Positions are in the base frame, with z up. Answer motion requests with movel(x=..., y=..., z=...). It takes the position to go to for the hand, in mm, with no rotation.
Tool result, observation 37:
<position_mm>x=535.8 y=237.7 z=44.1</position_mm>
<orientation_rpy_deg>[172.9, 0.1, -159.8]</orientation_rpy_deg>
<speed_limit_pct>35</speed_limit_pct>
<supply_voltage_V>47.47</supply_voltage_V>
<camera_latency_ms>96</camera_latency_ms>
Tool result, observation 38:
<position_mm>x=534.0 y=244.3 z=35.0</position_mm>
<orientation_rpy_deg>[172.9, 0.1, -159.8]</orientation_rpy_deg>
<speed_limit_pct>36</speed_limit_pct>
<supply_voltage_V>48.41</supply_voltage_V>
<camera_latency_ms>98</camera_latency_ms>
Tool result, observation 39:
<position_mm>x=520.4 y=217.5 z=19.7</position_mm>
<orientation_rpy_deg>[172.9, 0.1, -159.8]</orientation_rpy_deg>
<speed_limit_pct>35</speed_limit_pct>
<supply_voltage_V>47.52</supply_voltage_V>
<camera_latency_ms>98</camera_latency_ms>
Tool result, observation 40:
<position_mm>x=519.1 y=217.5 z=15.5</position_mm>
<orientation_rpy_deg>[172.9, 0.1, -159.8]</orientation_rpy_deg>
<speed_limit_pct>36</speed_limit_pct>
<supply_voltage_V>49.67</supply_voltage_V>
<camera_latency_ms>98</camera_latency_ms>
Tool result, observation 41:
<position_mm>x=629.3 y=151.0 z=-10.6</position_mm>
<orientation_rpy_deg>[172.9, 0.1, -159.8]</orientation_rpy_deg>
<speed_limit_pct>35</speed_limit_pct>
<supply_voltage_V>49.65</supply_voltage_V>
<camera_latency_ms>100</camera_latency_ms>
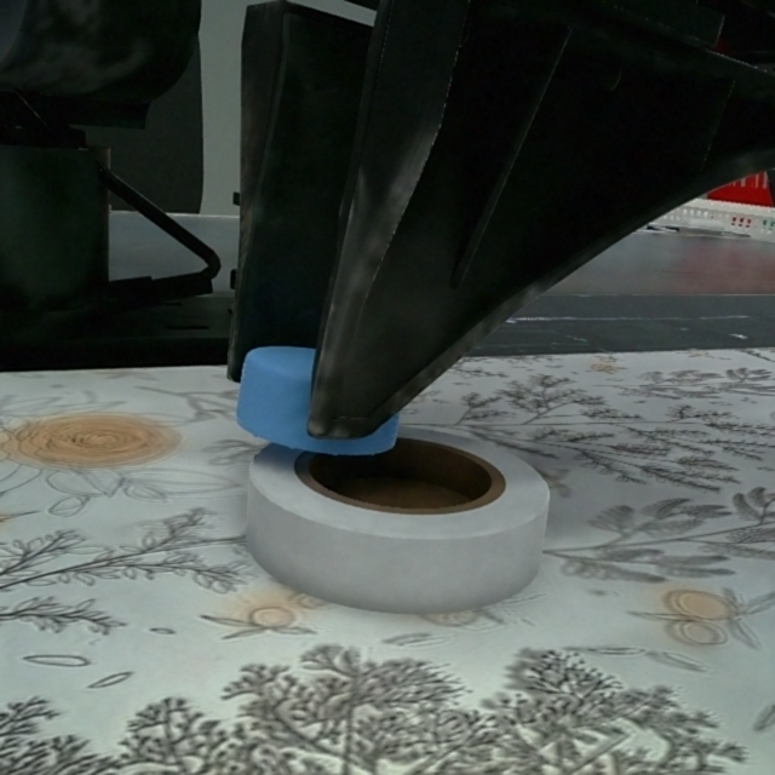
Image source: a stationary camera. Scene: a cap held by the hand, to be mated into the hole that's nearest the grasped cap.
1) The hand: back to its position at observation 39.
movel(x=520.4, y=217.5, z=19.7)
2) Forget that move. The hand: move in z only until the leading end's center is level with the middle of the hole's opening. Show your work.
Now at x=629.3 y=151.0 z=-10.6
Move by x=0.0 y=0.0 z=-4.1
x: 629.3 + 0.0 = 629.3
y: 151.0 + 0.0 = 151.0
z: -10.6 - 4.1 = -14.7
=> movel(x=629.3, y=151.0, z=-14.7)
